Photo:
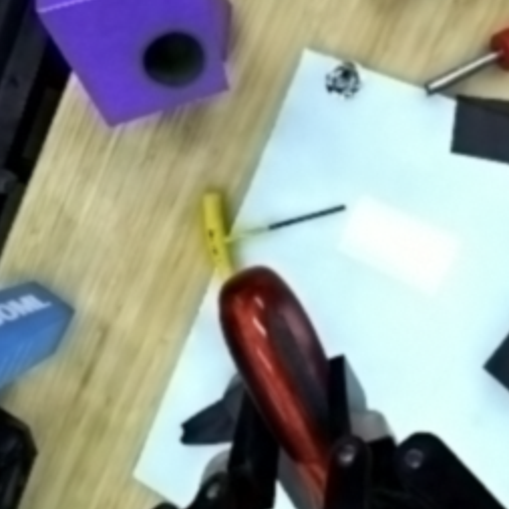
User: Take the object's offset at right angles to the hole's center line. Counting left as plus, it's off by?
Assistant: 2.8 mm
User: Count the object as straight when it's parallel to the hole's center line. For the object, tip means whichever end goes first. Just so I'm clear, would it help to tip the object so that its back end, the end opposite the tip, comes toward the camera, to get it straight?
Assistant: Yes
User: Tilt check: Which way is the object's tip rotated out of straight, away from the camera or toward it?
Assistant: The tip is rotated 39° toward the camera.
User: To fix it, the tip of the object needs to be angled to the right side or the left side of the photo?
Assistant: It needs to be angled to the right side.
